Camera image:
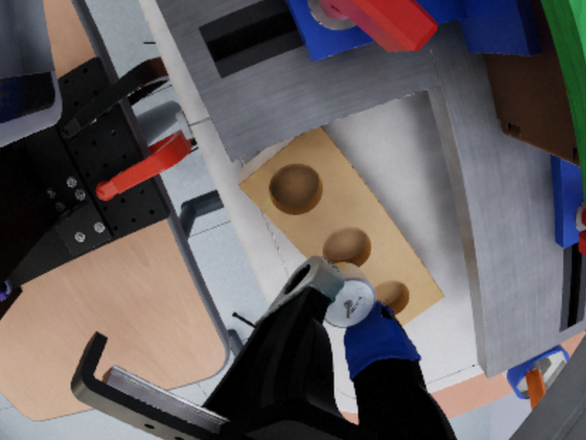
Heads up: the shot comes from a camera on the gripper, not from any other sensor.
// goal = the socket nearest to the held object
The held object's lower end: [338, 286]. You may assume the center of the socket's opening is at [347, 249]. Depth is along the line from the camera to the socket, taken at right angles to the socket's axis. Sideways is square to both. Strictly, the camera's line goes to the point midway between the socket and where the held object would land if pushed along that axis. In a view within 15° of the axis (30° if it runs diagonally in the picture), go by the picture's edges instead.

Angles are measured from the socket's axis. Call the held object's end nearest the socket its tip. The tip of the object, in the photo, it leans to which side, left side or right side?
left
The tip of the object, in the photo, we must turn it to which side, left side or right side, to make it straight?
right
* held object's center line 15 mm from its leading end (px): [348, 304]
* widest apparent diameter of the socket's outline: 50 px
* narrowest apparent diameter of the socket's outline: 43 px
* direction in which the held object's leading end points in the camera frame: [-0.19, -0.46, 0.87]
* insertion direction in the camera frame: [-0.10, -0.50, 0.86]
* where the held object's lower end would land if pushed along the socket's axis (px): [326, 252]
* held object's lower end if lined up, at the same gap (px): [362, 283]
